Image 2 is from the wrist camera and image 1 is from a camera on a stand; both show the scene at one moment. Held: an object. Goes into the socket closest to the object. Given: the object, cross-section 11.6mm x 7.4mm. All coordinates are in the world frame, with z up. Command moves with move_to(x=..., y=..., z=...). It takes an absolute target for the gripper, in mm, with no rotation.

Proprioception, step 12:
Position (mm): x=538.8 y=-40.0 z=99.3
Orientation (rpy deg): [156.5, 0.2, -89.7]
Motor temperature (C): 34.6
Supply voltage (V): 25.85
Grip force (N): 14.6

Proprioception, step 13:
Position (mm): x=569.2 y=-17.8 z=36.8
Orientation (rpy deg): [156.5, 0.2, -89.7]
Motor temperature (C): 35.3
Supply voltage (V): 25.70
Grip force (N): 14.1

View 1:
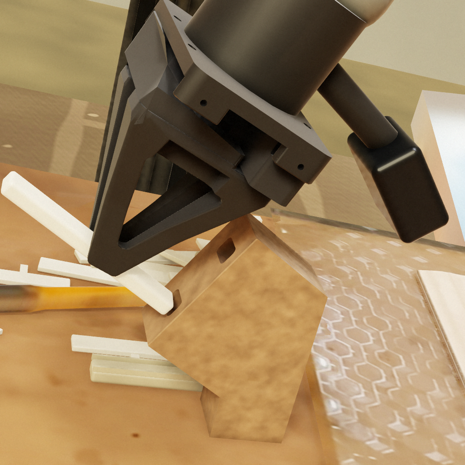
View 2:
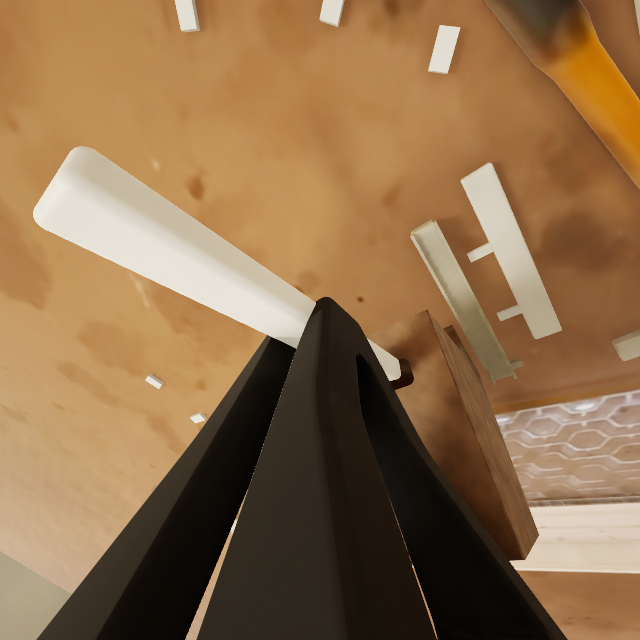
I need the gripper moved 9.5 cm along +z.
move_to(x=569.2, y=-17.8, z=131.8)
